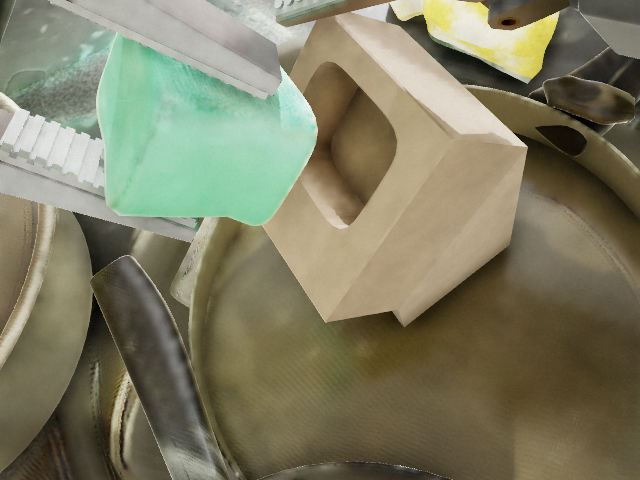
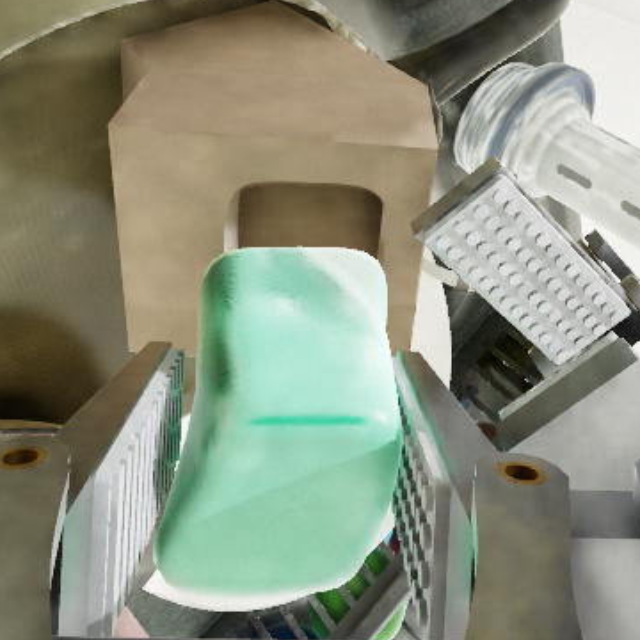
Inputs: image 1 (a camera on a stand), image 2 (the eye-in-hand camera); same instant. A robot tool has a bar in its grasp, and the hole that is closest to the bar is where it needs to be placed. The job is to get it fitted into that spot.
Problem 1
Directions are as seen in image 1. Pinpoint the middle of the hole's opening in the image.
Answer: [333, 144]
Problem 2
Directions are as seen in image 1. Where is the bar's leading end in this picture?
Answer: [258, 135]
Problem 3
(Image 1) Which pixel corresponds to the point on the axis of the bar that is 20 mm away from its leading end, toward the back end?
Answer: [199, 124]
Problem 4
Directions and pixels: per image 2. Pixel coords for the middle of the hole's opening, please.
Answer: [302, 261]
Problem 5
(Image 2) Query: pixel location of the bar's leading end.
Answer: [290, 337]
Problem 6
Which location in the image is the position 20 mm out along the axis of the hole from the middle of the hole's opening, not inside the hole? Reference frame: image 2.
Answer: [294, 314]
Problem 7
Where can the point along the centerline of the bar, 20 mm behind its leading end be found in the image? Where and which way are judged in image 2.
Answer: [285, 406]
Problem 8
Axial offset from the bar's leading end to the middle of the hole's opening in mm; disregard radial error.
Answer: 29.4 mm
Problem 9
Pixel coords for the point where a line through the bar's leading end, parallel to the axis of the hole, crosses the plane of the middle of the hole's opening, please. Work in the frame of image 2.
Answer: [302, 256]
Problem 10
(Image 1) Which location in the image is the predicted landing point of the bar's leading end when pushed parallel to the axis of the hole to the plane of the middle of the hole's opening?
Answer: [331, 141]
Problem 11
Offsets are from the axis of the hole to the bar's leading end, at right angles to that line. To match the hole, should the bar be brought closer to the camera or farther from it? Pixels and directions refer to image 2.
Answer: Farther
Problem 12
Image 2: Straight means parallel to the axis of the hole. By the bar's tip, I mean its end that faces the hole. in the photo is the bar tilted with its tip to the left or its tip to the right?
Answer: left
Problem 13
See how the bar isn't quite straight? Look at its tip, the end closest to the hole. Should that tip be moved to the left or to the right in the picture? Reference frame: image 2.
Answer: Right
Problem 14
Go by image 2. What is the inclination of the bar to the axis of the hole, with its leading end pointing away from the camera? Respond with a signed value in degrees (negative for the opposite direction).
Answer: 4.0
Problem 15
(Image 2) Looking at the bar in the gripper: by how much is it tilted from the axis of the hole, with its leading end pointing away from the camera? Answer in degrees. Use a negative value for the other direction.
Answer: 4.0
